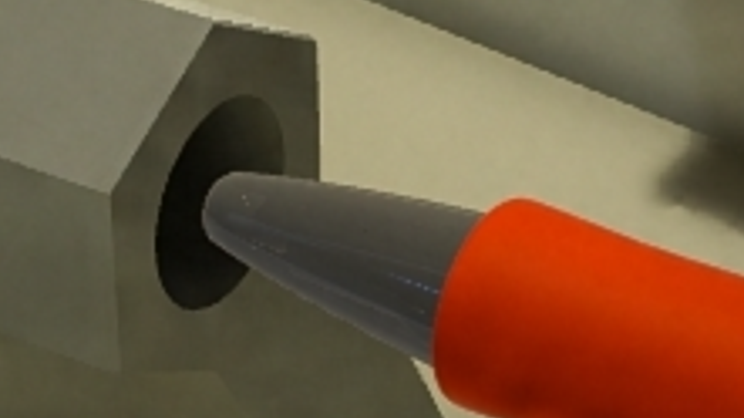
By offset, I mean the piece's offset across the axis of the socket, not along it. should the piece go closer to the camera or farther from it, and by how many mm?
farther from the camera, 5 mm
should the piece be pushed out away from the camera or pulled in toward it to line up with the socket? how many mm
pushed out away from the camera, 5 mm
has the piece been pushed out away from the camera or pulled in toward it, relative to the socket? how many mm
pulled in toward the camera, 5 mm
